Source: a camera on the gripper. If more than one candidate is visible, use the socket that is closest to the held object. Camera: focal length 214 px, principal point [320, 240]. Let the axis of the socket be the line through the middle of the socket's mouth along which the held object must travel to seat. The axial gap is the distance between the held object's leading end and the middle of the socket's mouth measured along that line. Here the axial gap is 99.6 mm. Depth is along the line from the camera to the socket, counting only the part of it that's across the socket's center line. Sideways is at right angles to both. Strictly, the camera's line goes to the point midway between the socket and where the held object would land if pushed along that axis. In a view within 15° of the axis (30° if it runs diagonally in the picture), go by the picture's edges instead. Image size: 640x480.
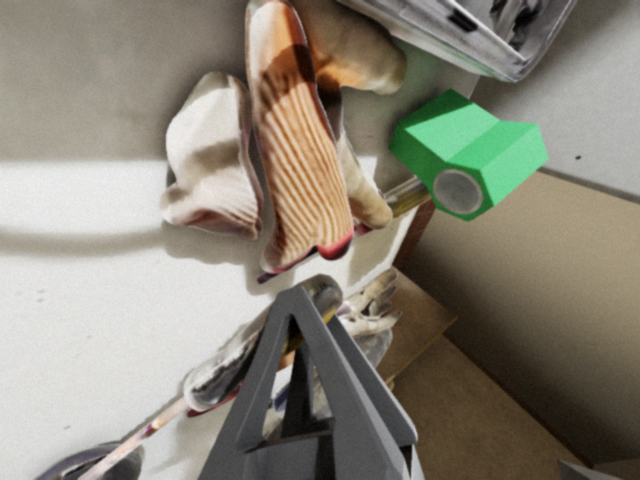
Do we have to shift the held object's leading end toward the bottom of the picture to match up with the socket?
Yes
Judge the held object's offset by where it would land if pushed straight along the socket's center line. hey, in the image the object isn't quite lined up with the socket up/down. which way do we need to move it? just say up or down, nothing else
down
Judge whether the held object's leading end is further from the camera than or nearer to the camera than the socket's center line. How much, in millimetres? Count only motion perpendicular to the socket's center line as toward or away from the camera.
1.8 mm nearer
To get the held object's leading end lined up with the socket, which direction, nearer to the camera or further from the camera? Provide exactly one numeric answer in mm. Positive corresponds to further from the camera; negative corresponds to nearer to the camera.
1.8
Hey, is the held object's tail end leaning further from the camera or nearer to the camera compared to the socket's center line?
Further
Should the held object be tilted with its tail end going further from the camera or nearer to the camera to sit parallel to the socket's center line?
Nearer
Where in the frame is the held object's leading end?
[337, 282]
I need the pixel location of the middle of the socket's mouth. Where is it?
[455, 192]
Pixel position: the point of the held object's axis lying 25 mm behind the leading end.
[303, 309]
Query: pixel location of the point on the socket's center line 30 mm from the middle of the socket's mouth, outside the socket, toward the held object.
[423, 218]
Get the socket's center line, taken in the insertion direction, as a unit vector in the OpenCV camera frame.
[0.79, -0.58, 0.19]
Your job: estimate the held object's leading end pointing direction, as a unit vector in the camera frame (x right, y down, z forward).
[0.79, -0.61, 0.00]
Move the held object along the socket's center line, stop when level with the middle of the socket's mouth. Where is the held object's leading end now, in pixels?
[454, 189]
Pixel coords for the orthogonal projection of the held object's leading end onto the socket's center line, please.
[339, 285]
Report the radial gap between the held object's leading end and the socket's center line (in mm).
2.6
